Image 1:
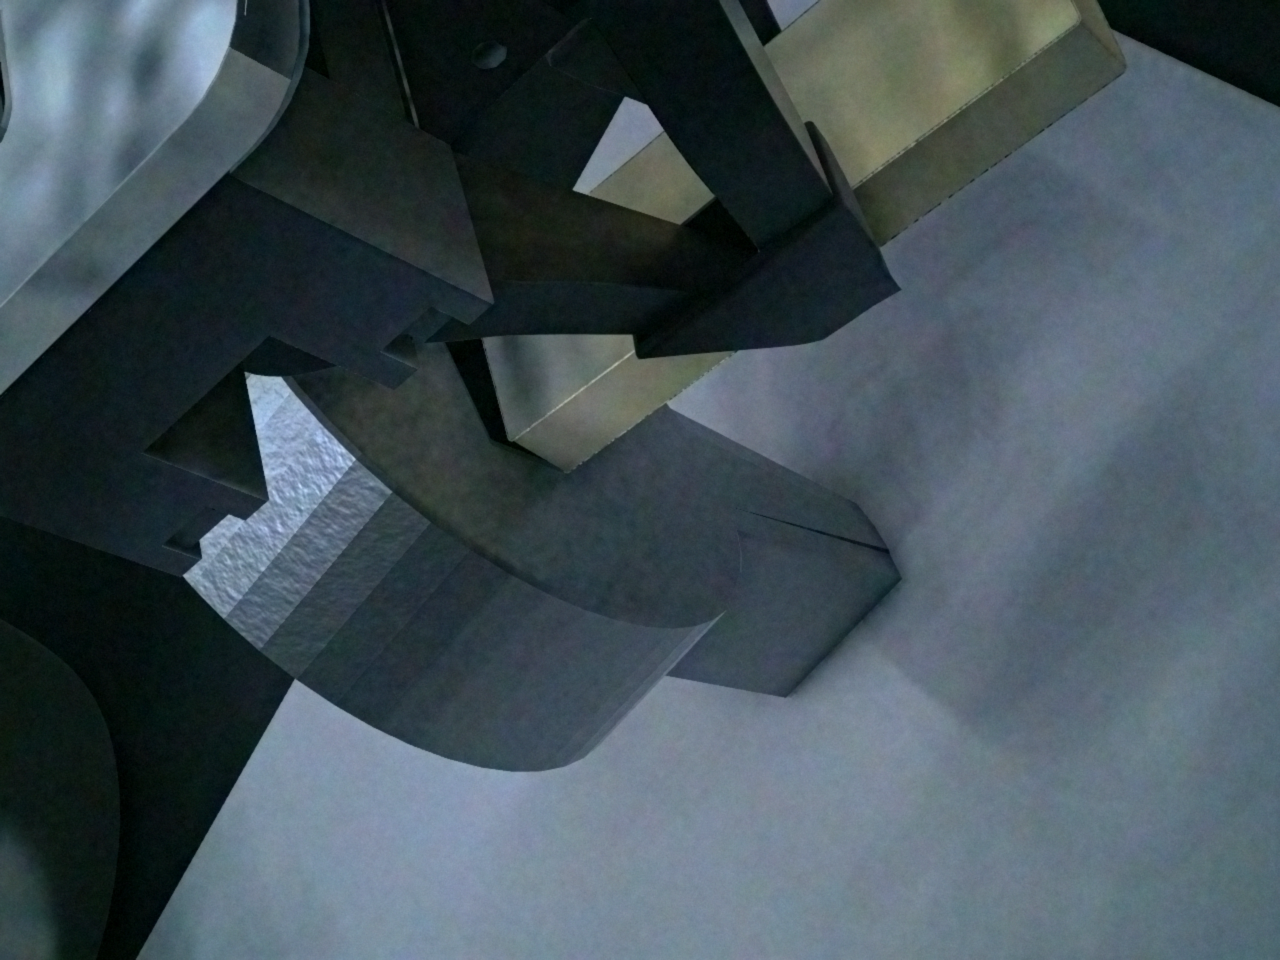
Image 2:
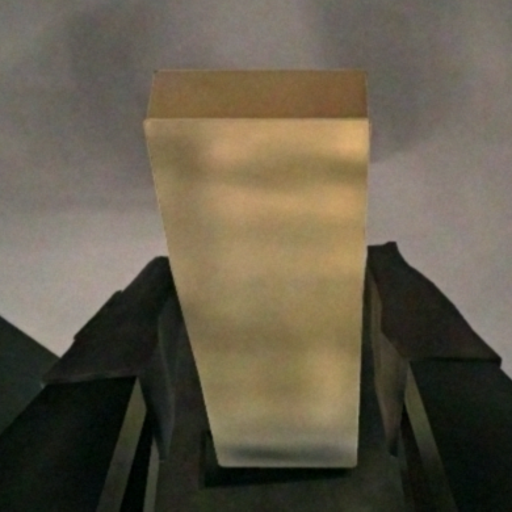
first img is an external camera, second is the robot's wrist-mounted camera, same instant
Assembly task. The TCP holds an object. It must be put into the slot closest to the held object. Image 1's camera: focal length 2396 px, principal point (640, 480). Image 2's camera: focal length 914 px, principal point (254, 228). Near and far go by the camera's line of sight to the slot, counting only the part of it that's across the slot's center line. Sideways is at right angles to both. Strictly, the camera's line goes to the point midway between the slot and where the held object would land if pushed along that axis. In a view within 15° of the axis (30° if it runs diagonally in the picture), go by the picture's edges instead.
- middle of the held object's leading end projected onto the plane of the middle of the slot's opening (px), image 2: (291, 450)

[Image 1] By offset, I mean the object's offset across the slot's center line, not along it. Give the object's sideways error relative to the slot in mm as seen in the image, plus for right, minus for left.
+2.2 mm

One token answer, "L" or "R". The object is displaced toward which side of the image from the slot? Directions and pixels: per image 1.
R
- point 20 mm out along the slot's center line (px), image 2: (248, 403)
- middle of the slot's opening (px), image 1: (491, 380)
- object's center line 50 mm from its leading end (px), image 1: (851, 125)

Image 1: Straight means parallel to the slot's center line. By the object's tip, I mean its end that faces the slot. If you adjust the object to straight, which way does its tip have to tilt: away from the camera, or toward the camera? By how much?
Toward the camera, 2 degrees

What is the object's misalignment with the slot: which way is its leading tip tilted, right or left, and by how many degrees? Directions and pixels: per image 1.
Left, 11 degrees

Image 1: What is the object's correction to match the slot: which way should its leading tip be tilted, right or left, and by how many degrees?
Right, 11 degrees
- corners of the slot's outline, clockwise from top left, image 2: (206, 431), (341, 417), (345, 474), (204, 487)
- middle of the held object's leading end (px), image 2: (288, 444)
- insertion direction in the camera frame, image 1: [-0.62, 0.69, 0.38]
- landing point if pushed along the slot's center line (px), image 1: (501, 399)

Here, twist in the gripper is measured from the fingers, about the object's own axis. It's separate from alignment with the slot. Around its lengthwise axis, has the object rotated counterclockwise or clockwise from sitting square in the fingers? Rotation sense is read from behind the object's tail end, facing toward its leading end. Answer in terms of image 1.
clockwise

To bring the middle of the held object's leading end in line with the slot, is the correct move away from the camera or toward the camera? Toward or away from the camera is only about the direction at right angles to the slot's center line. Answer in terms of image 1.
away

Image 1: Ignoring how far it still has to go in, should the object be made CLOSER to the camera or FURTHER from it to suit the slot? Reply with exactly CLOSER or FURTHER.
FURTHER
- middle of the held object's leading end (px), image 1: (515, 382)
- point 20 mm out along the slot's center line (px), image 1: (595, 257)
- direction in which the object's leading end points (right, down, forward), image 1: [-0.75, 0.54, 0.38]
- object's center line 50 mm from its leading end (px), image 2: (273, 255)
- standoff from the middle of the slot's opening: 2.8 mm
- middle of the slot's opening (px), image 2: (273, 452)
